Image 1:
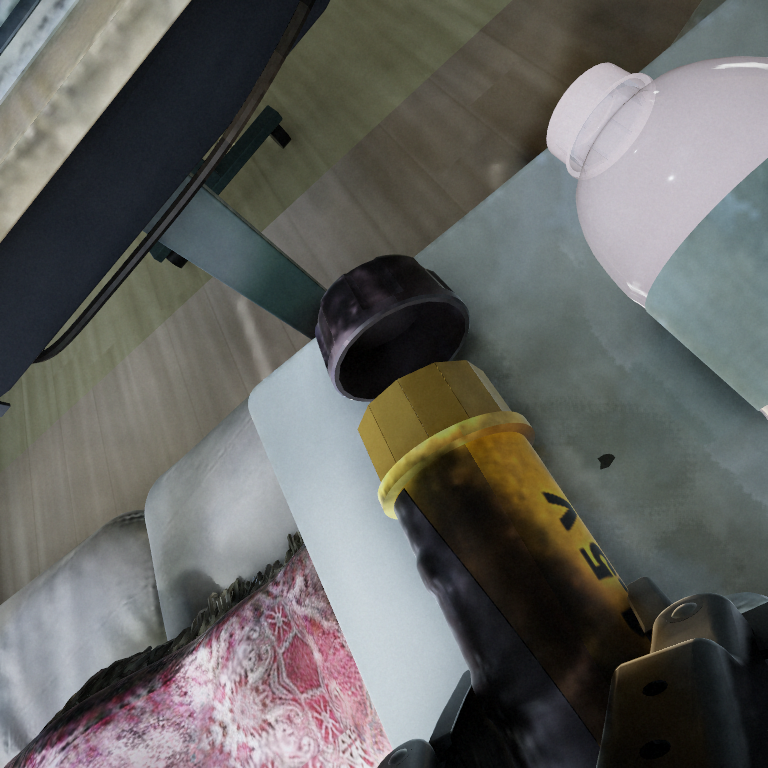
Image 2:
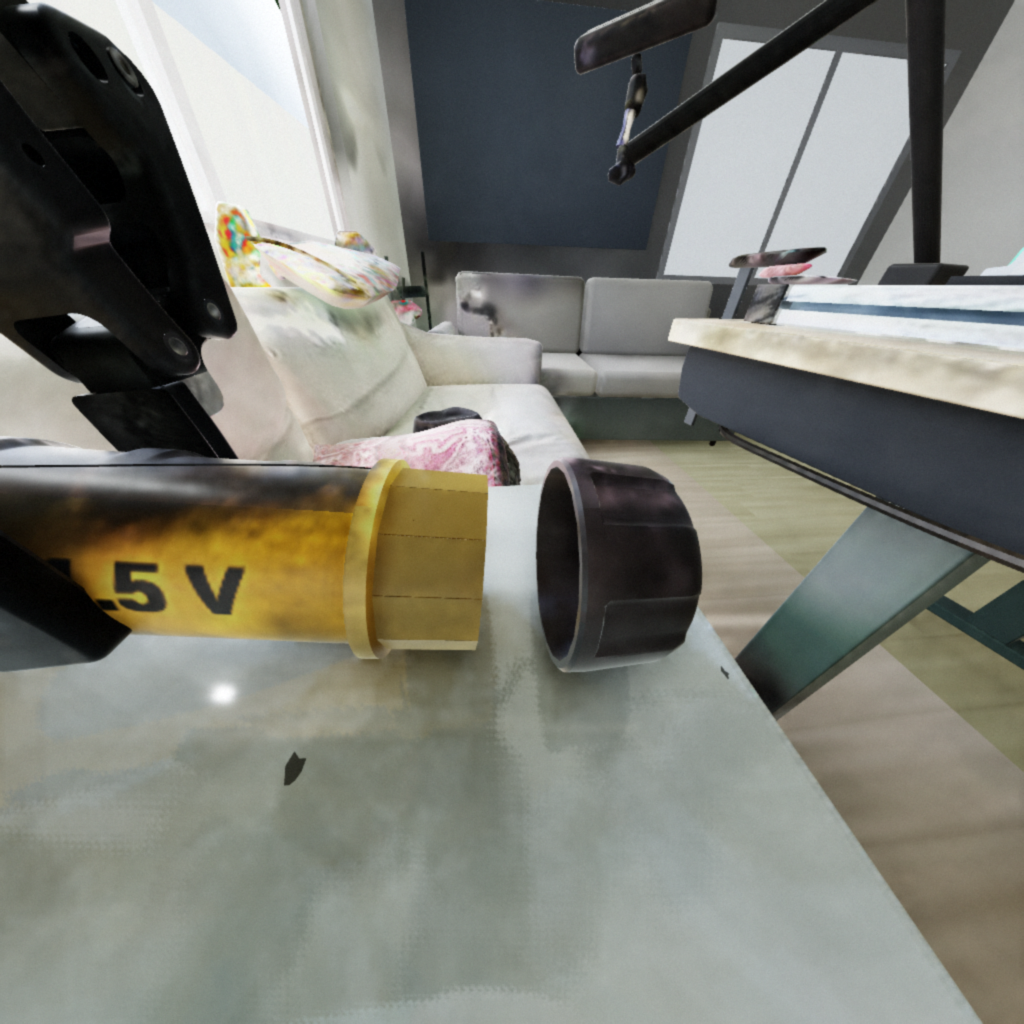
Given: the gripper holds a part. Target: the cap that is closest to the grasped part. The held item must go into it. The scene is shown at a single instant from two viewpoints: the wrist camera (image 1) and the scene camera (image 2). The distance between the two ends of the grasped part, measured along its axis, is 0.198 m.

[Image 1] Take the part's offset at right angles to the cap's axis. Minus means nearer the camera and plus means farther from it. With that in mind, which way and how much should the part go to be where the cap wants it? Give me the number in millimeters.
-5 mm

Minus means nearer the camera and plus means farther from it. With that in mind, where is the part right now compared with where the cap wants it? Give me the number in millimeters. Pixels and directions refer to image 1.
+5 mm

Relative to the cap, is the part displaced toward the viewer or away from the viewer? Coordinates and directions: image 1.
Away from the viewer

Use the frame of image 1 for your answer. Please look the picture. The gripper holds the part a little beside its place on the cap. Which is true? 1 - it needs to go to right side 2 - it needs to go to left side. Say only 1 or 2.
1

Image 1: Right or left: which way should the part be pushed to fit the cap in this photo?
It should be pushed to the right.

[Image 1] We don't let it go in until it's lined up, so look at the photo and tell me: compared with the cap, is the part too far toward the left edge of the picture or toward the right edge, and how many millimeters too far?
Toward the left edge, 4 mm

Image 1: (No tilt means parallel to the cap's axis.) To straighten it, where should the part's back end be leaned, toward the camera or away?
It should be leaned away from the camera.

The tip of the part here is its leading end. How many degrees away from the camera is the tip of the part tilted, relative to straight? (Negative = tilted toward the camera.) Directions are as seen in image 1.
4°

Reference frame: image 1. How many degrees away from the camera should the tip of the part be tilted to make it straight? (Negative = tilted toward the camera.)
-4°
